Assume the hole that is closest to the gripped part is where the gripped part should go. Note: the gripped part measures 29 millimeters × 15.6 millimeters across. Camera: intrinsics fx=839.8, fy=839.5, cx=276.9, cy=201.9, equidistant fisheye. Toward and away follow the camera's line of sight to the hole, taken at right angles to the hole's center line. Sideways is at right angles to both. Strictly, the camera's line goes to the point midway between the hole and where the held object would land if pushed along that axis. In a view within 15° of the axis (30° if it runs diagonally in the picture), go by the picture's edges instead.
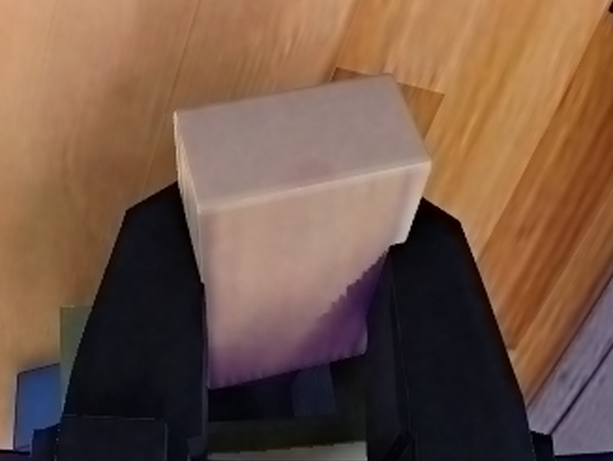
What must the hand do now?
Swing the gripped part's back end 7.8° to the right, pivoting on its leading end. Turn it 8.0° clockwise, as seen from its back end. Shift the gripped part 1 mm to the left and 7 mm toward the viewer. Then guide it straight in.

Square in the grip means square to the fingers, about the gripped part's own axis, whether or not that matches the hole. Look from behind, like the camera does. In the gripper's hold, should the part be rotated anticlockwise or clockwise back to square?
It should be rotated clockwise by 15.1 degrees.

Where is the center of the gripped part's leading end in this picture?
(277,335)

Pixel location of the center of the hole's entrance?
(251,375)

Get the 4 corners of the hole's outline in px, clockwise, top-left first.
(166,336), (324,329), (336,413), (173,424)

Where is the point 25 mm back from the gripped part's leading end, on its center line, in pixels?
(284,271)

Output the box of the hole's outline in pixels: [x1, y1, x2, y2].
[166, 329, 336, 424]

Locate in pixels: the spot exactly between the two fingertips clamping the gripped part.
(292,226)

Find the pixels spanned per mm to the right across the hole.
5.4

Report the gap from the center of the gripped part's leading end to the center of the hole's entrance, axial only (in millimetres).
7

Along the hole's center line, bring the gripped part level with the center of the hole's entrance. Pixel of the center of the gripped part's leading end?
(270,349)

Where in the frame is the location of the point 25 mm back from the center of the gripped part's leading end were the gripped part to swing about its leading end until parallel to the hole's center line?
(305,278)
